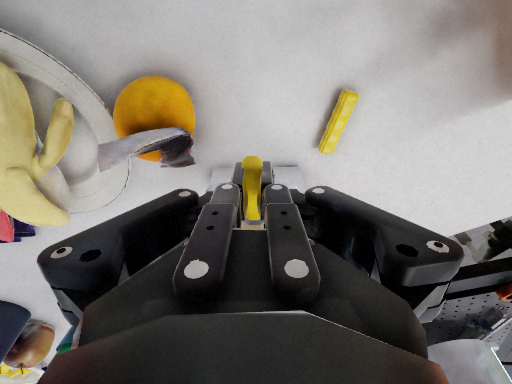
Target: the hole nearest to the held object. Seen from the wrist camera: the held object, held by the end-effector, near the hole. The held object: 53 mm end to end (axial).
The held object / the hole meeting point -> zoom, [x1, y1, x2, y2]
[200, 140, 300, 240]
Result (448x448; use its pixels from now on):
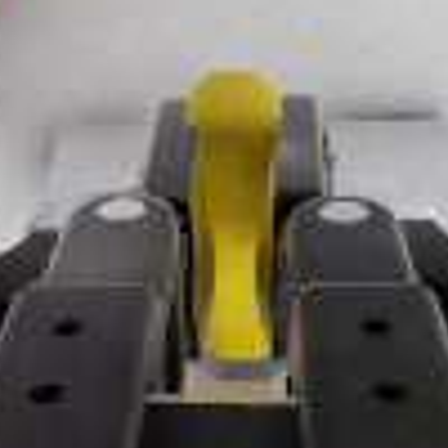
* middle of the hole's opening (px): (243, 346)
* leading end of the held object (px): (242, 332)
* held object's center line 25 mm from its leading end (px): (239, 234)
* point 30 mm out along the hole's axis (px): (238, 205)
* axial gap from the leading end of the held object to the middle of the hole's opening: 1.1 mm
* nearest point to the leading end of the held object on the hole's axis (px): (243, 341)
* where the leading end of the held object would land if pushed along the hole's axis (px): (242, 337)
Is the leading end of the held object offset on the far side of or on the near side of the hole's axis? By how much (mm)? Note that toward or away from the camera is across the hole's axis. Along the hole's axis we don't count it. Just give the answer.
far side, 2.1 mm
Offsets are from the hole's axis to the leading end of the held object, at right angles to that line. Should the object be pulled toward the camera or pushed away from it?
pulled
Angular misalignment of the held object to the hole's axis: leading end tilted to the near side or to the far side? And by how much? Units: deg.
far side, 9 degrees
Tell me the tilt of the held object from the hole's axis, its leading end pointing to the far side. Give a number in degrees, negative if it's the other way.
+9
